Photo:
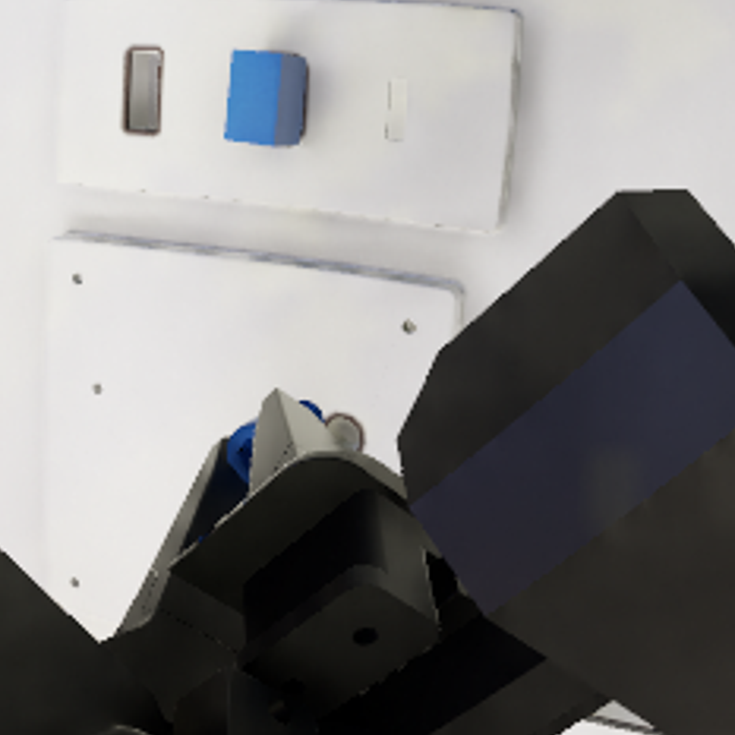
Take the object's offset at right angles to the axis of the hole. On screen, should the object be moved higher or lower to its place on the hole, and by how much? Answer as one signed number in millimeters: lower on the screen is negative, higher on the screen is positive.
-14.0 mm

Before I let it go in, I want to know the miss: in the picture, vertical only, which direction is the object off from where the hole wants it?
Up
